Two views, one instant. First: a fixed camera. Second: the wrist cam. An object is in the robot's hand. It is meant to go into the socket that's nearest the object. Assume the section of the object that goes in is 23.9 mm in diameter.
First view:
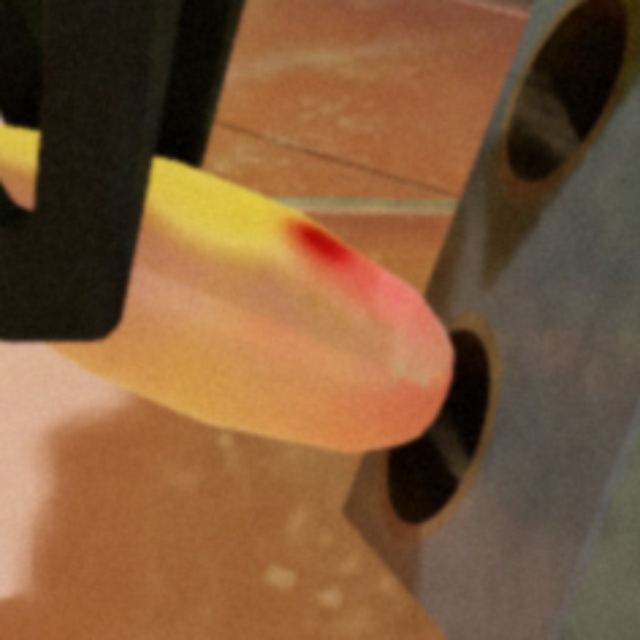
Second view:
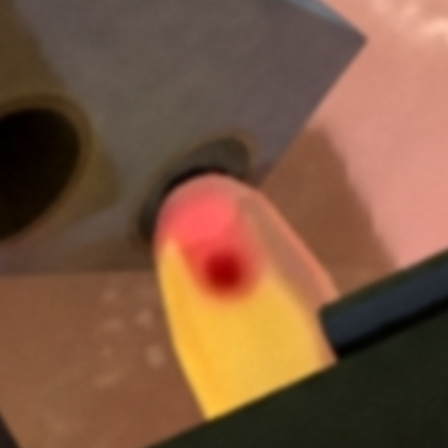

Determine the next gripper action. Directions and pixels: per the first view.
Swing the object's tail end 4° down in the image and 17° toward the camera, pivoting on its leading end. Shift the object 3.6 mm down in the image and 2.4 mm away from the camera. Then slide it straight in.
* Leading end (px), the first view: (444, 397)
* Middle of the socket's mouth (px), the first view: (435, 424)
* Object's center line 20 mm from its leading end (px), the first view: (290, 332)
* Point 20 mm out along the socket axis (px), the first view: (286, 373)
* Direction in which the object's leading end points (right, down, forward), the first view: [0.92, 0.38, -0.06]
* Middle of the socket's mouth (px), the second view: (195, 193)
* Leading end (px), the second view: (191, 187)
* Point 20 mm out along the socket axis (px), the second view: (266, 269)
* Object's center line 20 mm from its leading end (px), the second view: (239, 287)
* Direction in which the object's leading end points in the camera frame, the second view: [-0.43, -0.88, 0.18]
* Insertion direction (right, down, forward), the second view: [-0.65, -0.70, 0.29]
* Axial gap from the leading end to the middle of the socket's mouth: 1.0 mm
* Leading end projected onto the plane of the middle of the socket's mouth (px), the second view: (188, 183)
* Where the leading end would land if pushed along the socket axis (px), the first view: (452, 399)
